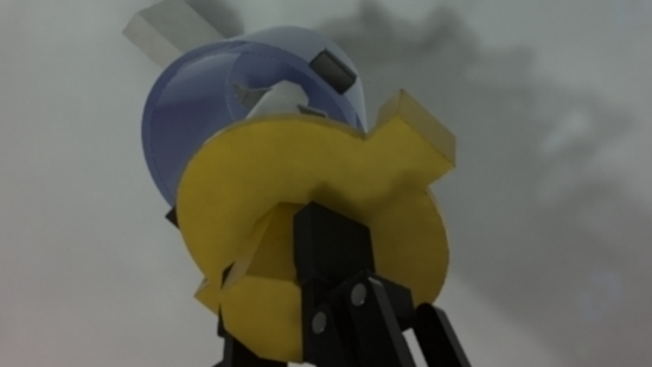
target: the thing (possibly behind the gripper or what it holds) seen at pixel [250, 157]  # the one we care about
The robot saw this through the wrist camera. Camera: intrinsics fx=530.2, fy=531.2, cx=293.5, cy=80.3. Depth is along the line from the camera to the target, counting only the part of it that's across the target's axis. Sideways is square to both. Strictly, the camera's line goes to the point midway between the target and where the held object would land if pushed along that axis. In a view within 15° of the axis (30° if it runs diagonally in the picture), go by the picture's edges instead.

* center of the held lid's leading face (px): (315, 210)
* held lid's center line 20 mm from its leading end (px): (295, 265)
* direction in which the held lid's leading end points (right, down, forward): [0.27, -0.43, 0.86]
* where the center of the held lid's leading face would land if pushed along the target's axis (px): (320, 197)
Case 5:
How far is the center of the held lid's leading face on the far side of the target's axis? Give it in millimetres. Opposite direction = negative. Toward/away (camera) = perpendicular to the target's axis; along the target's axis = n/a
0.6
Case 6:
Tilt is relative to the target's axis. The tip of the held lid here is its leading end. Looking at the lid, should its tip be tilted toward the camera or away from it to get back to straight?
away
